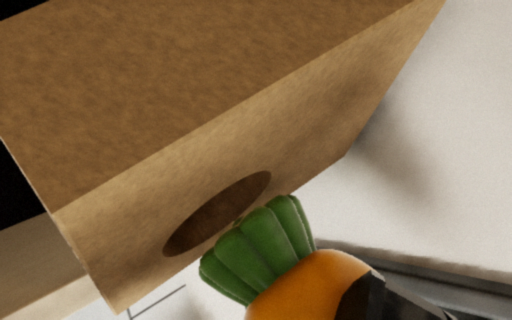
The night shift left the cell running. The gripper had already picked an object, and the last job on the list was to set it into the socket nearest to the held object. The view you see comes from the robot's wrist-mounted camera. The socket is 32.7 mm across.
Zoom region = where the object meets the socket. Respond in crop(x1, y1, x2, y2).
crop(120, 110, 330, 320)
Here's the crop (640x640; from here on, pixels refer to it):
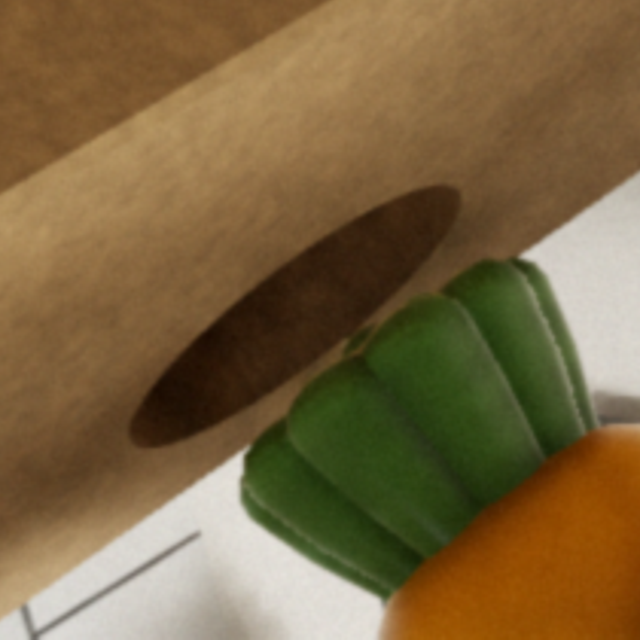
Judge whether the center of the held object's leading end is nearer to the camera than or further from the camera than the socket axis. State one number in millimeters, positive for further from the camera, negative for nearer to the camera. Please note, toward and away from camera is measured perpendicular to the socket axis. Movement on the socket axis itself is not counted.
6.1
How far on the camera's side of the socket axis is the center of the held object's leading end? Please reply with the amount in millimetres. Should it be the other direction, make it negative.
-6.1
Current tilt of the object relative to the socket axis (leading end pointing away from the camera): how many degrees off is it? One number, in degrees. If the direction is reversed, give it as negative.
-1
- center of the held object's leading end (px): (354, 339)
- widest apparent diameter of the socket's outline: 411 px
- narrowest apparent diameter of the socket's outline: 96 px
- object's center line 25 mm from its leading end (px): (546, 581)
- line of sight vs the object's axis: 79 degrees
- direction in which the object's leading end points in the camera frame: [-0.62, -0.74, 0.26]
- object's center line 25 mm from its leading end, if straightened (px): (543, 583)
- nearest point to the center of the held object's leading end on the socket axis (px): (321, 345)
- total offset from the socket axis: 6.6 mm
